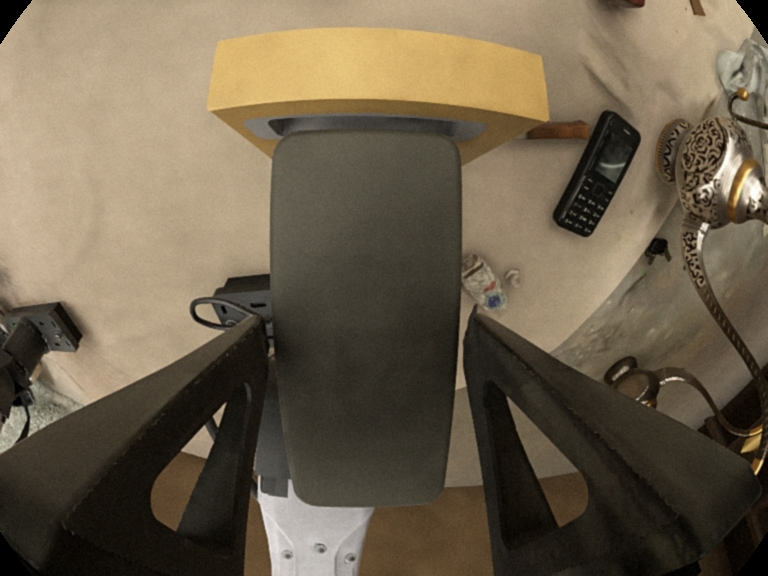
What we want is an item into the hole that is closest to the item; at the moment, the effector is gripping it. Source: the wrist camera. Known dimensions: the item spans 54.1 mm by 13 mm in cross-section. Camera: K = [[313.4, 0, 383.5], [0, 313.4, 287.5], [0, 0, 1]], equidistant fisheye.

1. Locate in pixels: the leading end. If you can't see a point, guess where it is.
[367, 133]

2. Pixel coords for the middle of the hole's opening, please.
[366, 125]

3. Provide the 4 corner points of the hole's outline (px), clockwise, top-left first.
[264, 120], [468, 123], [450, 139], [279, 136]

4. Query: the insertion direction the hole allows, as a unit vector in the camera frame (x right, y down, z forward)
[0.01, -0.98, -0.19]

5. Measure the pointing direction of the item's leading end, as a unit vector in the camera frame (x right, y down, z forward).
[0.00, -0.99, -0.11]

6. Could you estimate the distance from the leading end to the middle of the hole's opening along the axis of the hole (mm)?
4 mm

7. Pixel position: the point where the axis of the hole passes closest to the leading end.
[365, 138]

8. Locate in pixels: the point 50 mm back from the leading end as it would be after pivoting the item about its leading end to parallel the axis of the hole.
[365, 300]

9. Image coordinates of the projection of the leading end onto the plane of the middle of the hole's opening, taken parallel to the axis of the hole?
[367, 121]

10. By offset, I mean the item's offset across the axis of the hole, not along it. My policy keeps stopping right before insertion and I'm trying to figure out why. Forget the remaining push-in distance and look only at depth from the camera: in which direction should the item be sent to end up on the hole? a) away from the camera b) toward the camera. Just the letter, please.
a

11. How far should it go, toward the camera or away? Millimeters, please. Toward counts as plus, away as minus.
-5 mm

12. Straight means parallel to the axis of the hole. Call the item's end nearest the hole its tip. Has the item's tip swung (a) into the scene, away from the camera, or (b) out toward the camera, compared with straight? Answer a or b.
a

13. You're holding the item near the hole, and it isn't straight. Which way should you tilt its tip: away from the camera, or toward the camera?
toward

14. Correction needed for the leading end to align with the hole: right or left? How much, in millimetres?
0 mm

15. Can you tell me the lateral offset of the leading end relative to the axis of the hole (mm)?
5 mm
